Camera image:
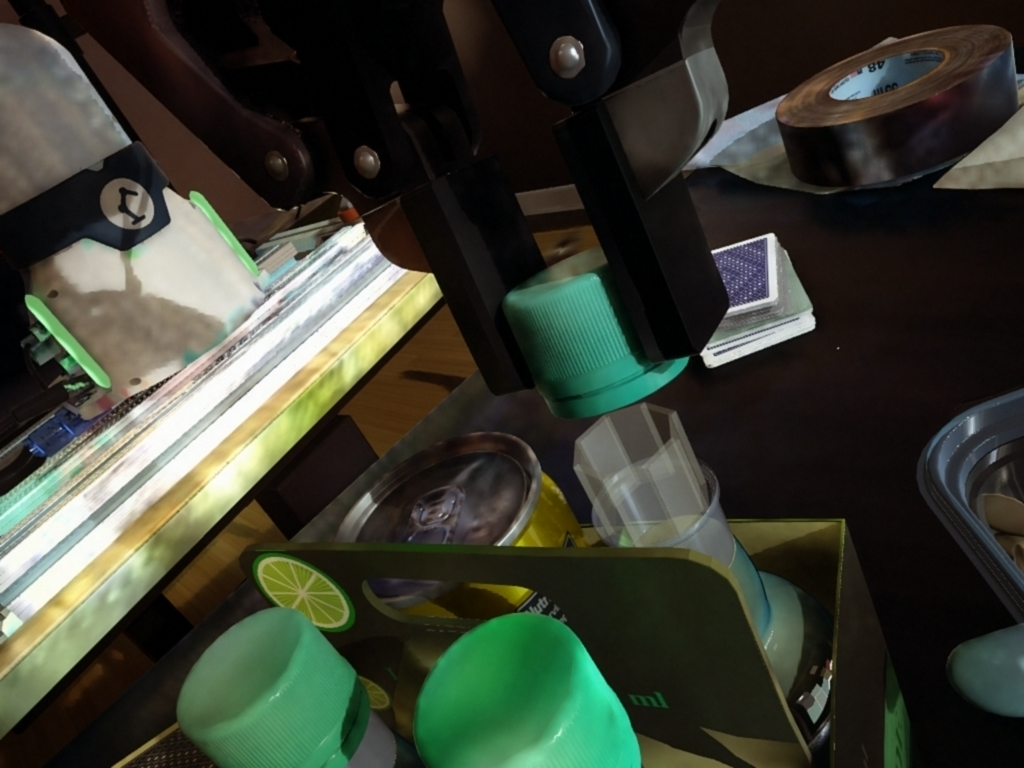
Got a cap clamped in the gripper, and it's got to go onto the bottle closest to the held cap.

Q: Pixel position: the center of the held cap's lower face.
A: x=618, y=382
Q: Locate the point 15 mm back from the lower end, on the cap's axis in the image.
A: x=583, y=302
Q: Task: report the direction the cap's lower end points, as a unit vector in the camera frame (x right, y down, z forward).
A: [0.42, 0.87, 0.26]
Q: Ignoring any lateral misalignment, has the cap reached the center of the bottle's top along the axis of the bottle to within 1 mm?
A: No
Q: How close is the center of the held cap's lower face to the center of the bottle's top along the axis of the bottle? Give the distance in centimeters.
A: 1.18 cm
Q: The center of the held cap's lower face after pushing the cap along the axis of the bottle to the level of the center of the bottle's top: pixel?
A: x=642, y=434
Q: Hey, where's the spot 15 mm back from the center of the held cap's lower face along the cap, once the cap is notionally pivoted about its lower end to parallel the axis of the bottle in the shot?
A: x=585, y=308
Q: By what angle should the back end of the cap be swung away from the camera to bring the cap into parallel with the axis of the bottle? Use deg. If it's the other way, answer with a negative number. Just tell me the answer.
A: -13
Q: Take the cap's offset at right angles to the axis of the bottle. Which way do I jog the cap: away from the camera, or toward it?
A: away
